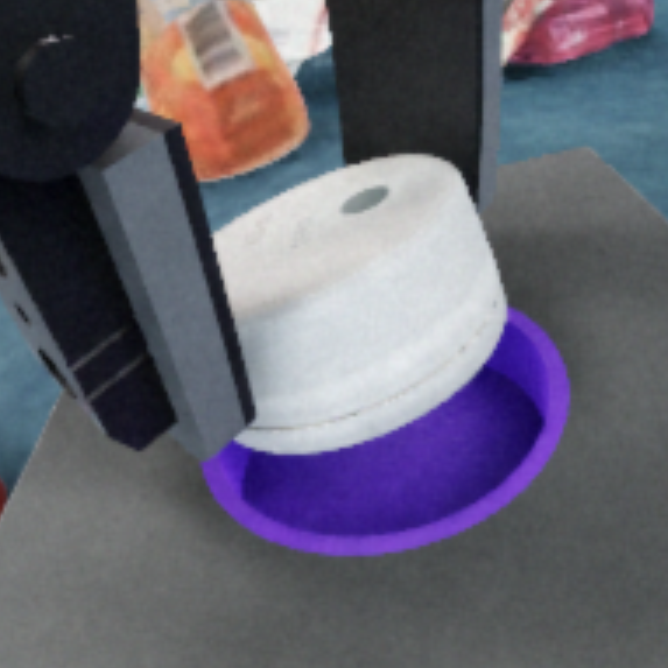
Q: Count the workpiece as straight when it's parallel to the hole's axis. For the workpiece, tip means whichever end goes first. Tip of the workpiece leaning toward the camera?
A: Yes
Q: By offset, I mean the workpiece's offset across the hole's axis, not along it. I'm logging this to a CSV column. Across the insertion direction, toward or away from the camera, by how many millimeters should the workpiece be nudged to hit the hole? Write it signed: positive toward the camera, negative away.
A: 6
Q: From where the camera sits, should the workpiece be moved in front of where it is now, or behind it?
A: in front
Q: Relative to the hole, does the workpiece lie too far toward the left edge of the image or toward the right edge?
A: It lies too far toward the left edge.
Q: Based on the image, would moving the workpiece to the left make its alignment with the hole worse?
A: Yes
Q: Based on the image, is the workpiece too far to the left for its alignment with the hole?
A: Yes
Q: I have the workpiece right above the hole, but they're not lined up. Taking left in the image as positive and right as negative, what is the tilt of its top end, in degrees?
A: 7.7°
